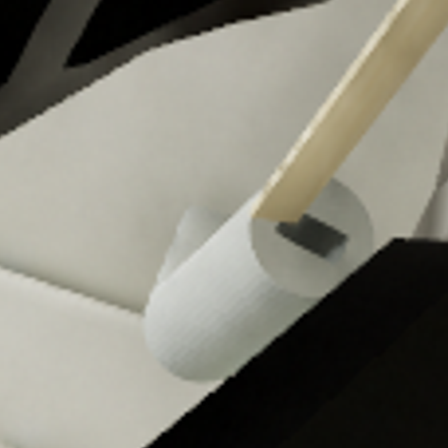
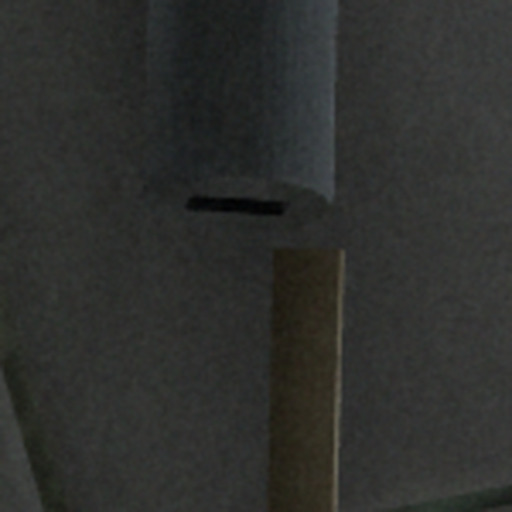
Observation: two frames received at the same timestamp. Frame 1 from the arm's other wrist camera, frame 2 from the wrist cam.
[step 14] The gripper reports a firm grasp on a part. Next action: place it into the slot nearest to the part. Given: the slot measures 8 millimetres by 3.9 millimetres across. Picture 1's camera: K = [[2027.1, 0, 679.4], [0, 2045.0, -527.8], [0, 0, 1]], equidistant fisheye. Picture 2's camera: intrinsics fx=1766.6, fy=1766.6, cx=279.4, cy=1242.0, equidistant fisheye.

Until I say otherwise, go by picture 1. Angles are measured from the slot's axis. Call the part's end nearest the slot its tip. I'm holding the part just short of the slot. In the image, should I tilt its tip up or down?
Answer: Up
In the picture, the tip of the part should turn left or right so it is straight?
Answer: right
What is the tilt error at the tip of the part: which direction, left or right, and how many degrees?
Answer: Left, 2°
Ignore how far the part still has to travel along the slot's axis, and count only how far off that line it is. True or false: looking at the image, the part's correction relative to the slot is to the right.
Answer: True
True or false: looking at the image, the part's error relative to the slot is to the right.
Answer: False
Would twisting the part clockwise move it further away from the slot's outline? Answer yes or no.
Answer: No
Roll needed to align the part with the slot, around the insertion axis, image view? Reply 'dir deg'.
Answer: cw 25
